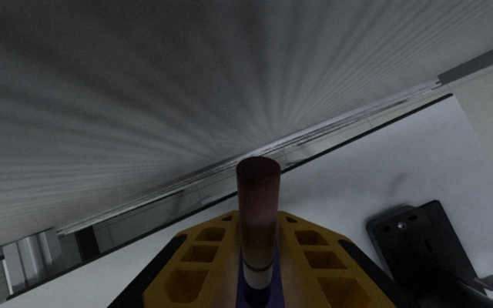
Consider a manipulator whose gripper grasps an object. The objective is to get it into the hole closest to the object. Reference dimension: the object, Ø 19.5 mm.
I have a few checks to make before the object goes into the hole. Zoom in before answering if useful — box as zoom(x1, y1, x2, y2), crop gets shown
zoom(170, 148, 330, 308)
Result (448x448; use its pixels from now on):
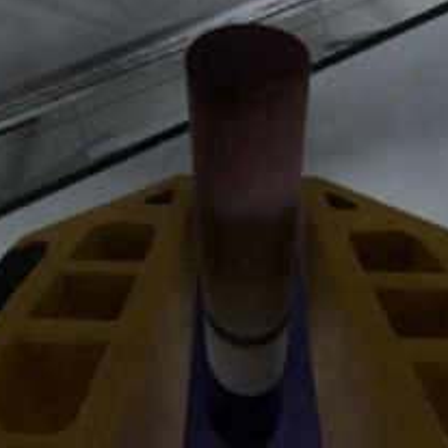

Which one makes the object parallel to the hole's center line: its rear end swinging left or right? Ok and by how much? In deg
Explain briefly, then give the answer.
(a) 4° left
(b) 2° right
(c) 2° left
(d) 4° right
Leading end at (246, 348)
50 mm back along its center line: (246, 215)
If it were straight, that would be at (267, 211)
The difference has a component of 19.8 px left
At about 5.18 px/mm, that's 19.8 / 5.18 = 3.8 mm
Its rear end leans asin(3.8 / 50) = 4° that way, so its leading end points right
Answer: d

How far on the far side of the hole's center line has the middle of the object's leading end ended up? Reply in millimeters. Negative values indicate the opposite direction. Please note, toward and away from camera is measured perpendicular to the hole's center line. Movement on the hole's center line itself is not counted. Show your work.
Leading end at (246, 348), hole at (243, 398)
Gap along the axis ≈ 20.5 mm
Pushed straight in, it lands at (240, 389)
Its miss has a component of 8.1 px farther from the camera
Scale that way ≈ 4.52 px/mm
Offset = 8.1 / 4.52 = 1.8 mm
Answer: 1.8

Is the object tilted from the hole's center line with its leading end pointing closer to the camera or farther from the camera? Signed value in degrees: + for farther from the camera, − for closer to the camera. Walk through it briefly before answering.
If it were straight, the object would be seen about 26° from end-on
It's seen about 24° from end-on
Its rear end leans 26 - 24 = 2° closer to the camera, so its leading end points farther from the camera
Answer: 2

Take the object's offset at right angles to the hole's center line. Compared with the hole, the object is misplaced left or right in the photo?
Left

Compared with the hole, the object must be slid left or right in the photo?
Right

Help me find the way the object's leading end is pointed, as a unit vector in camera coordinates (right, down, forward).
[0.03, 0.89, 0.46]
